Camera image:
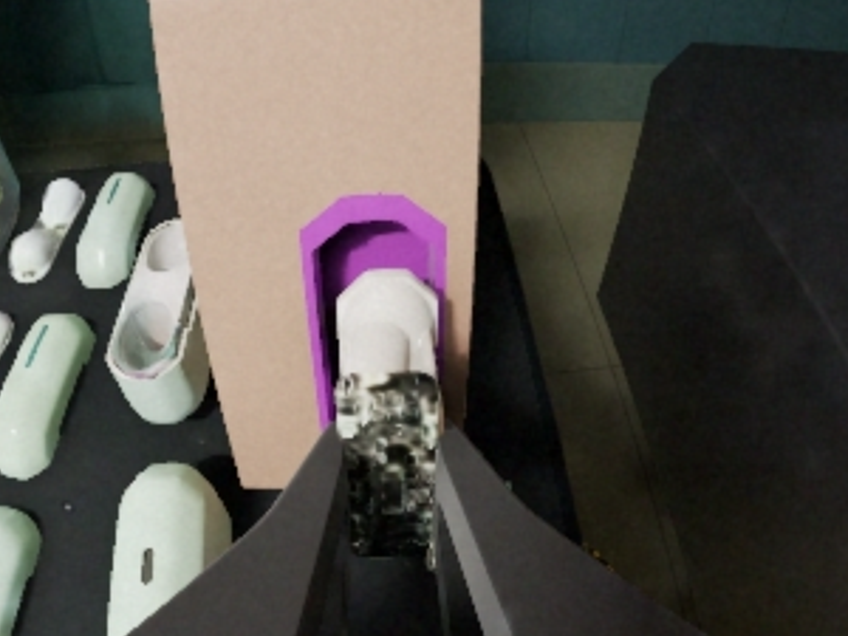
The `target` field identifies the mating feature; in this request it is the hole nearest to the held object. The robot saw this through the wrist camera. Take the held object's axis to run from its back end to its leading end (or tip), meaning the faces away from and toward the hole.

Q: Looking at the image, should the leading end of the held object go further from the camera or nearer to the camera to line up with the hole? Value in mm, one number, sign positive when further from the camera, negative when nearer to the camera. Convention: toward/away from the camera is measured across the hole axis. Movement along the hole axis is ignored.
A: -3.3

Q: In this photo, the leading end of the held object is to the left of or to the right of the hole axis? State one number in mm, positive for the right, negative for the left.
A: 1.8

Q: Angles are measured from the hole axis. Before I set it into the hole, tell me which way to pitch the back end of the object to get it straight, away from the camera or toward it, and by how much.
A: Away from the camera by 4°

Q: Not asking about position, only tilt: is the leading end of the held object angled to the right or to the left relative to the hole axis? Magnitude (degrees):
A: Right, 1°

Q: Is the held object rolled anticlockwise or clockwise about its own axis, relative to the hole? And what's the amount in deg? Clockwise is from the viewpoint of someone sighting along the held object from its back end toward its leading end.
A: Clockwise, 1°

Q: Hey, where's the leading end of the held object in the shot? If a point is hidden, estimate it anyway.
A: (388, 396)

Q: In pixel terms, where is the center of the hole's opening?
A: (377, 356)

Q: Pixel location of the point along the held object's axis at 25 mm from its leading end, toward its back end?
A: (392, 492)

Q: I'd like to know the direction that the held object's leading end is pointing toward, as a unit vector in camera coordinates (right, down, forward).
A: [0.00, -0.34, 0.94]

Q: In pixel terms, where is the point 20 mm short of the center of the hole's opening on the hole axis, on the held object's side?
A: (380, 428)

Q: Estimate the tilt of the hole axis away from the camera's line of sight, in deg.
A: 39°

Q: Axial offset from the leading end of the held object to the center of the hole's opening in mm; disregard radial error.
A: 8.5 mm

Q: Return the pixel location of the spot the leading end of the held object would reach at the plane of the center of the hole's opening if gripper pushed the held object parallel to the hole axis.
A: (387, 368)

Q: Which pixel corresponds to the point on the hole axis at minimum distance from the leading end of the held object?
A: (378, 384)

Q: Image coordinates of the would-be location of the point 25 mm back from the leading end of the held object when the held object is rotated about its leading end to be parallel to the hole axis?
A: (394, 499)
